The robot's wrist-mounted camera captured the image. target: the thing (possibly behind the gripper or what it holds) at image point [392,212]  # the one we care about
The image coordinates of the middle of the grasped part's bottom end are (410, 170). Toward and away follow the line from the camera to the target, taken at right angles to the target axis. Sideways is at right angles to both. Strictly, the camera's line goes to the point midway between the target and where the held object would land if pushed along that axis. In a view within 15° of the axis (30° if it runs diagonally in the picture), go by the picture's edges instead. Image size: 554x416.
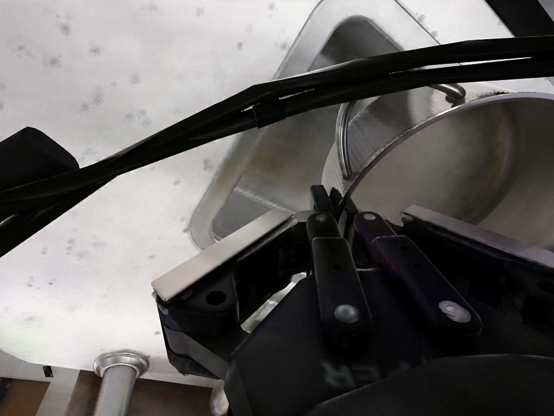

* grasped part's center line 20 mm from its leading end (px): (424, 186)
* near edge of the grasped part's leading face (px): (363, 114)
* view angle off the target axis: 46 degrees
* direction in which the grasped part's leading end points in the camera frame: [-0.06, -0.58, 0.81]
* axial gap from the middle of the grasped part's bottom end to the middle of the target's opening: 9.7 mm
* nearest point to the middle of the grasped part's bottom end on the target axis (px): (398, 220)
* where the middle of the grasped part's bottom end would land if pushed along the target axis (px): (403, 163)
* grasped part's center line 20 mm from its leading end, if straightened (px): (428, 186)
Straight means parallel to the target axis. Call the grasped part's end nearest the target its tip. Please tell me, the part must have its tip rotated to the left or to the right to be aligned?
To the left.
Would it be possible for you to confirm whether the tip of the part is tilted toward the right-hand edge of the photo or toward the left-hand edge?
It is tilted toward the right-hand edge.
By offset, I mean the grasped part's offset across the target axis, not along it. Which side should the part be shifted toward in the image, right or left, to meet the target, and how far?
Left, 27.4 mm
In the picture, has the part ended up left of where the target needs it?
No
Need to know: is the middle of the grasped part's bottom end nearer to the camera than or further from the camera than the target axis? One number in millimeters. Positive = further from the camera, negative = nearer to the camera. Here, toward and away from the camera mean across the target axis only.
-29.1
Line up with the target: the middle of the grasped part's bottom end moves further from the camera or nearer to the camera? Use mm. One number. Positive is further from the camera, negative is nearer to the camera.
29.1
